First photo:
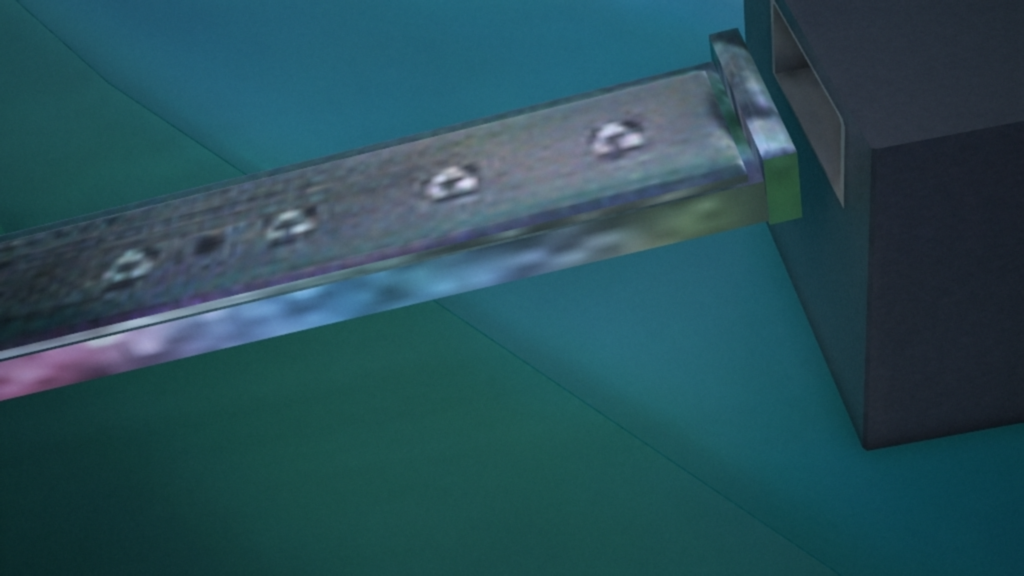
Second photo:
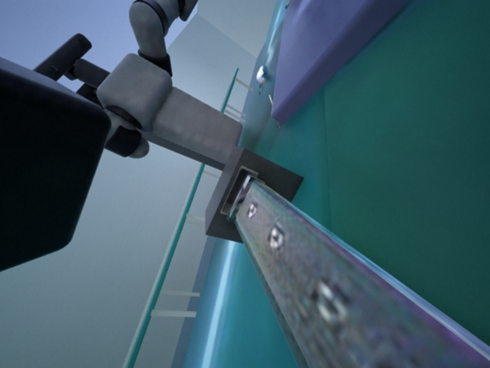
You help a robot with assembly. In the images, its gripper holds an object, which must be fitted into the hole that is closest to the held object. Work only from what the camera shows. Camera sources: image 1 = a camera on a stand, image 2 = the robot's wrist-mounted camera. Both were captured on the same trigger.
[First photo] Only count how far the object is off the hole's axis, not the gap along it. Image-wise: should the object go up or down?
Up

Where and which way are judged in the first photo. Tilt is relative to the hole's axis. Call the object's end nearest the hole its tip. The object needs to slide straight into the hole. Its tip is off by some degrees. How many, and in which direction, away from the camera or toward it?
2 degrees, toward the camera.

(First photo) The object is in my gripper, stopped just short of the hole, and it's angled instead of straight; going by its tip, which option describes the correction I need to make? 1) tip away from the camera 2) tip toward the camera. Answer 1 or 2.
1

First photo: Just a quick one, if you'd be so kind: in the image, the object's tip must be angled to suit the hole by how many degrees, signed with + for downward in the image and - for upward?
+3°

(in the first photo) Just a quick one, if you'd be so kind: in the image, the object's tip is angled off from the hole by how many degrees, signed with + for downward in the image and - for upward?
-3°

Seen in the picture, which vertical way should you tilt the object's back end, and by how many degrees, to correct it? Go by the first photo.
Up, 3°

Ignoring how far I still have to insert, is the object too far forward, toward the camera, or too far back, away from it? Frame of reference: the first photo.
It's too far back.

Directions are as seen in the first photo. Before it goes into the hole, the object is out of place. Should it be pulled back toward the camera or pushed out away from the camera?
Pulled back

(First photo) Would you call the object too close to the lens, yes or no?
No
